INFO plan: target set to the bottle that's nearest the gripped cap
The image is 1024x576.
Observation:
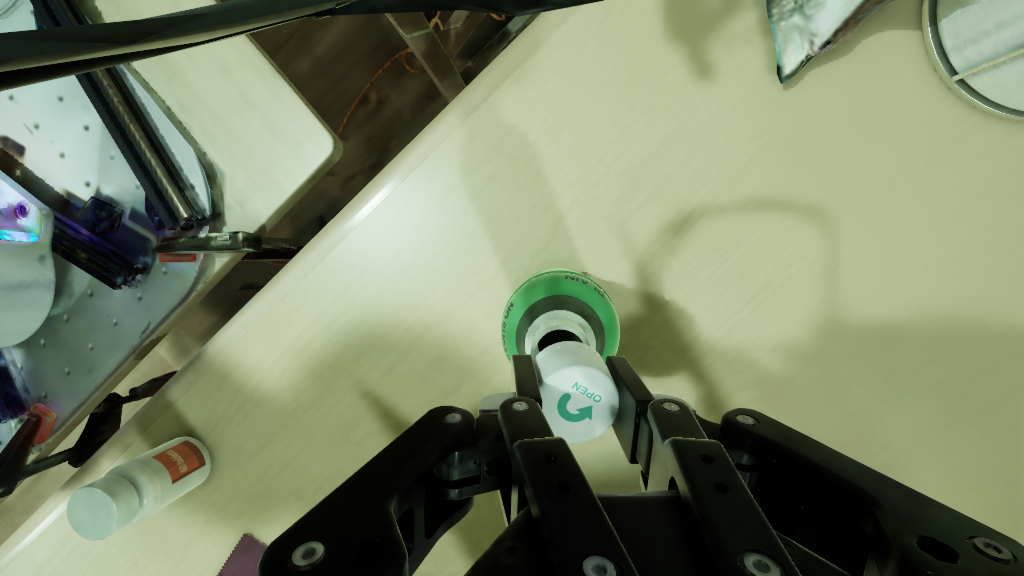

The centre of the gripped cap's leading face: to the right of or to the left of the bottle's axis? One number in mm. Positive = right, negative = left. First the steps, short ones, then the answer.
Leading end at [567, 378], bottle at [560, 354]
Gap along the axis ≈ 14.3 mm
Pushed straight on, it lands at [566, 368]
Its miss has a component of 5.6 px right
Scale that way ≈ 2.43 px/mm
Offset = 5.6 / 2.43 = 2.3 mm
=> 2.3
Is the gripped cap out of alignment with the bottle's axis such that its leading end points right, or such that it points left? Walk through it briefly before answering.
Leading end at [567, 378]
20 mm back along its center line: [576, 405]
If it were straight, that would be at [568, 394]
The difference has a component of 8.1 px right
At about 2.98 px/mm, that's 8.1 / 2.98 = 2.7 mm
Its back end leans asin(2.7 / 20) = 8° that way, so its leading end points left
=> Left
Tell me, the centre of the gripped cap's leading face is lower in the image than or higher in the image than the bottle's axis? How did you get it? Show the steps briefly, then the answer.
Leading end at [567, 378], bottle at [560, 354]
Gap along the axis ≈ 14.3 mm
Pushed straight on, it lands at [566, 368]
Its miss has a component of 14.1 px toward the bottom of the picture
Scale that way ≈ 2.38 px/mm
Offset = 14.1 / 2.38 = 5.9 mm
=> Lower
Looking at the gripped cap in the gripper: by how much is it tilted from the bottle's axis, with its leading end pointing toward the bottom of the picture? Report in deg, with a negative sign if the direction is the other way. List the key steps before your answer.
Leading end at [567, 378]
20 mm back along its center line: [576, 405]
If it were straight, that would be at [568, 394]
The difference has a component of 11.4 px toward the bottom of the picture
At about 2.9 px/mm, that's 11.4 / 2.9 = 3.9 mm
Its back end leans asin(3.9 / 20) = 11° that way, so its leading end points toward the top of the picture
=> -11
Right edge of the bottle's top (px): [591, 355]
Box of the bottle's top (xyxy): [530, 324, 591, 384]
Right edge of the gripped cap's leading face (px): [606, 376]
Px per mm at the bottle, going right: 2.4
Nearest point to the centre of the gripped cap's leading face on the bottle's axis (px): [561, 362]
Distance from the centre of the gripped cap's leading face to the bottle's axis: 6.4 mm
